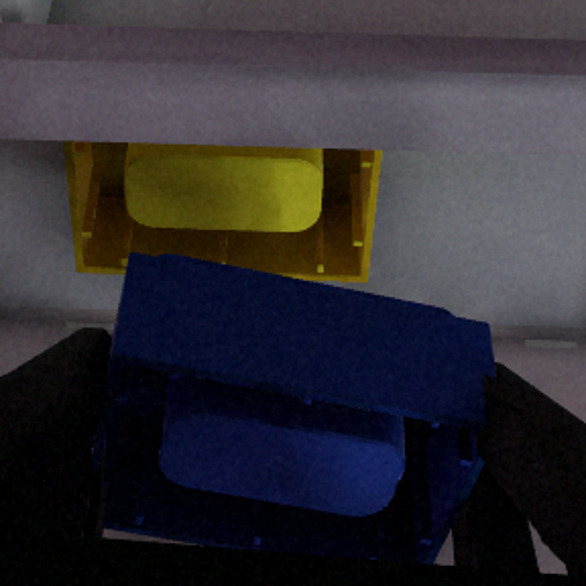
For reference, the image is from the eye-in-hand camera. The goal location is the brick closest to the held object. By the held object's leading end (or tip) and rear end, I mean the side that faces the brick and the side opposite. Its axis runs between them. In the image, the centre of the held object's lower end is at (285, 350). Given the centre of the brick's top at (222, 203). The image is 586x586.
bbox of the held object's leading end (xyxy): [119, 247, 463, 442]

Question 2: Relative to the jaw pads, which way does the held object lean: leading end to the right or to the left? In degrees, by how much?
0°
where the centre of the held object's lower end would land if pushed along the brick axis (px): (287, 203)

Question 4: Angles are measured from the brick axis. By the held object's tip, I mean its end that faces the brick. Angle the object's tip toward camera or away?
toward

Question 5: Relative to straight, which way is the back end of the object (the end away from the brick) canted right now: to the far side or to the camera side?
Camera side

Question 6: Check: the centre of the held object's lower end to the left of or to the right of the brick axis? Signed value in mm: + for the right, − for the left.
10

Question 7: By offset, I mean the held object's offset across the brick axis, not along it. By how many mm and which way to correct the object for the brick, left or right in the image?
10 mm left

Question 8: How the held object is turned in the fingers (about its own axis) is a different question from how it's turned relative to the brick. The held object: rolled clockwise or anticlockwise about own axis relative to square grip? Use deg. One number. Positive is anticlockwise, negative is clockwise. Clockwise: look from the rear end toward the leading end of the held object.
-8
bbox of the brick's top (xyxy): [57, 113, 387, 284]
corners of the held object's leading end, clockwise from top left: (150, 247), (463, 310), (404, 442), (119, 389)

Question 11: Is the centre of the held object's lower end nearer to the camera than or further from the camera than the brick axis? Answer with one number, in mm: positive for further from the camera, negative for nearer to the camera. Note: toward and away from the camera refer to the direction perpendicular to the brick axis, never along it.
-1

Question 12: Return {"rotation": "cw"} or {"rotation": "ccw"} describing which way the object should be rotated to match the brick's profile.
{"rotation": "ccw"}
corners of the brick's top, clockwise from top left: (57, 113), (387, 124), (369, 284), (74, 274)
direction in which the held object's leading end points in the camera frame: [0.03, -0.69, 0.72]
